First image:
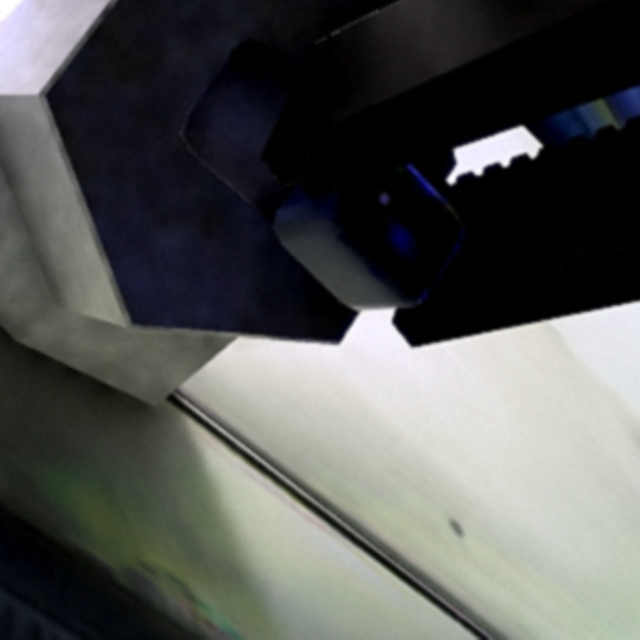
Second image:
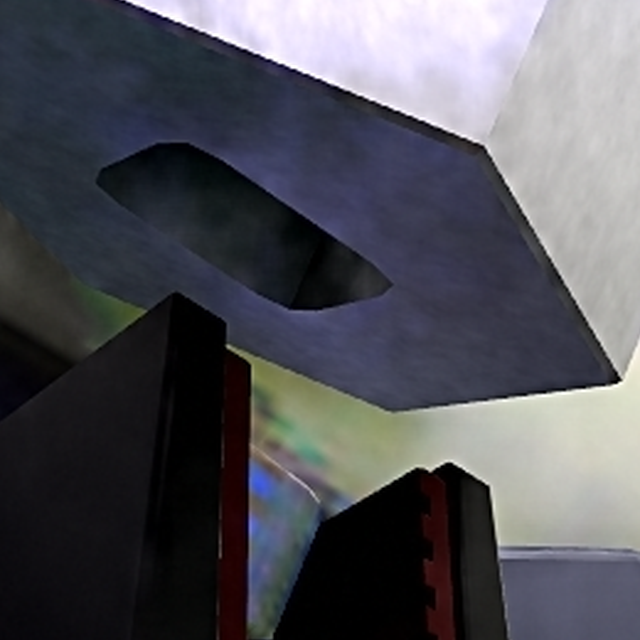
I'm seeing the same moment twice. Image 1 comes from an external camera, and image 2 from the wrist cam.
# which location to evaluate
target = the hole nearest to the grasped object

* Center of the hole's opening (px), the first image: (267,132)
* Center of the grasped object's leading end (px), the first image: (336,232)
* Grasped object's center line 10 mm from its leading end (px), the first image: (383,226)
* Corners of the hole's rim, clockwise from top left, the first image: (248,26), (358,129), (286,235), (169,135)
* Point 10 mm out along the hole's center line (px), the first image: (306,133)
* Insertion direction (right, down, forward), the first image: [-0.56, -0.05, 0.83]
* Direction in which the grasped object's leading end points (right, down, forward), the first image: [-0.59, 0.10, 0.80]
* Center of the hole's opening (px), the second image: (241,232)
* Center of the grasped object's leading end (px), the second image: (214,457)
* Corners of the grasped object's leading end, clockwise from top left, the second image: (89,411), (185,384), (342,503), (241,520)
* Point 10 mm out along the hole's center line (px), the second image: (188,348)
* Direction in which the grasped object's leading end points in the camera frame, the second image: [0.36, -0.86, 0.37]
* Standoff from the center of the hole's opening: 13.8 mm
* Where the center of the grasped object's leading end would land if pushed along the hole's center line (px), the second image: (282,307)
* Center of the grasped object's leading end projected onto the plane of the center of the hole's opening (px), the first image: (281,224)

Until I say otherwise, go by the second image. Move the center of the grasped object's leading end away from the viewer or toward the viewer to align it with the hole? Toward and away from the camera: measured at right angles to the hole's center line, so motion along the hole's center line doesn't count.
Toward

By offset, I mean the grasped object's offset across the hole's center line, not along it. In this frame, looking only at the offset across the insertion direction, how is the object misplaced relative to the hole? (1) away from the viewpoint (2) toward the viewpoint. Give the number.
1

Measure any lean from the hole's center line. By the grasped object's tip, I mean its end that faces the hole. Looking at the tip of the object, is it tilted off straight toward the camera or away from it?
Away

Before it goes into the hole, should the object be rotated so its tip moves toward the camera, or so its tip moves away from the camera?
It should be rotated so its tip moves toward the camera.

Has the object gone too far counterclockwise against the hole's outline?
No

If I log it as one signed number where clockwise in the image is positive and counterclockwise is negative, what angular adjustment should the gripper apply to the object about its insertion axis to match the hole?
-5°

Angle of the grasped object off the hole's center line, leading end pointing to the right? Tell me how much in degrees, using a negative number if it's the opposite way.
0
